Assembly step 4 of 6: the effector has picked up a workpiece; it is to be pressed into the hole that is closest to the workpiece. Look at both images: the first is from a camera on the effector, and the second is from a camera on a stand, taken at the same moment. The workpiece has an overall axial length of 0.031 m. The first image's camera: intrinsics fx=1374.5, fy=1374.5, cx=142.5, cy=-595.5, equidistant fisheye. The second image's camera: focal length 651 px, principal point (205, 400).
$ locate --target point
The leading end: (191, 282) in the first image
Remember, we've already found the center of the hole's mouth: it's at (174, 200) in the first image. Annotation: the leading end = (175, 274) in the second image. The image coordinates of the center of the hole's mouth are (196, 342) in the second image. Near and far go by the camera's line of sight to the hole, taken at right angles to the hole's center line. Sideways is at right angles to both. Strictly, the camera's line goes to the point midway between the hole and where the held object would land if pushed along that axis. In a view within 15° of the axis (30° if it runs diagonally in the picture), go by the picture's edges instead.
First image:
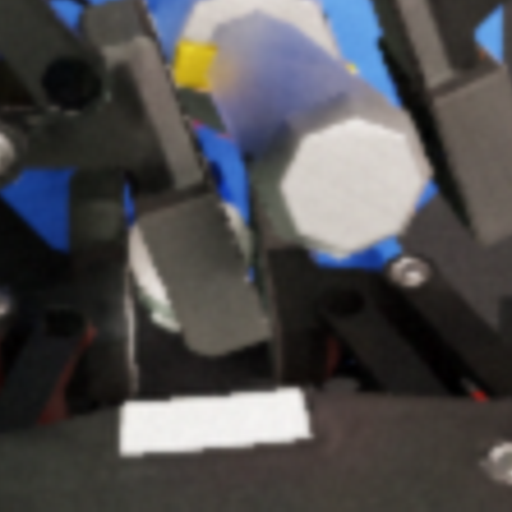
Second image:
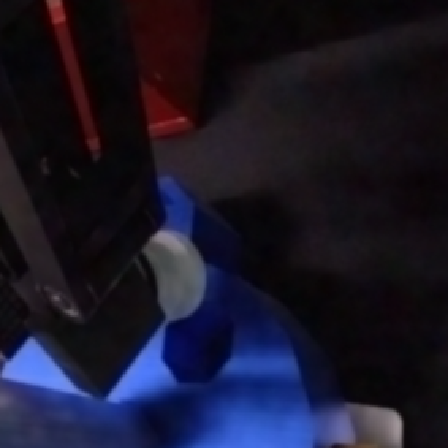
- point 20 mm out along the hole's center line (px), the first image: (180, 229)
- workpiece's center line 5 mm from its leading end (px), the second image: (159, 277)
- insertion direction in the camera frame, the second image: [0.54, 0.15, 0.83]
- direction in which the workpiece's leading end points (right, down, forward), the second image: [0.61, -0.30, 0.73]
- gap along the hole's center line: 13.0 mm
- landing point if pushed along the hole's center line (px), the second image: (209, 291)
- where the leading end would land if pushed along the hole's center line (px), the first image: (187, 261)
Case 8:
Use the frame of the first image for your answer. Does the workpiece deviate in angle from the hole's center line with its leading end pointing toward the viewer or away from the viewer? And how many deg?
away, 27 degrees
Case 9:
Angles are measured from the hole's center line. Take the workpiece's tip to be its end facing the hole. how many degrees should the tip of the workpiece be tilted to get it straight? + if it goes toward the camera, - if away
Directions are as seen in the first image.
+27°
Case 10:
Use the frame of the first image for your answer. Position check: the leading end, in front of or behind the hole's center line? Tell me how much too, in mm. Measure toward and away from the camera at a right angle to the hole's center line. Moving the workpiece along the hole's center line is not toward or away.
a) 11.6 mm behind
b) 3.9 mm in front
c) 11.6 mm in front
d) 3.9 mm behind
a
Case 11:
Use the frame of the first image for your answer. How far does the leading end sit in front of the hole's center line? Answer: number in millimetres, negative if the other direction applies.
-11.6
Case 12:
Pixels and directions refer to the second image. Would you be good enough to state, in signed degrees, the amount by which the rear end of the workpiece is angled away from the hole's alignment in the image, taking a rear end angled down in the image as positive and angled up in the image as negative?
+26°
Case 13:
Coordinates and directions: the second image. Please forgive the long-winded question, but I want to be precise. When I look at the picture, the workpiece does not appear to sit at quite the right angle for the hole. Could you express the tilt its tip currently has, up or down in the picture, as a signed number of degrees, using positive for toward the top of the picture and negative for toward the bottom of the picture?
+26°
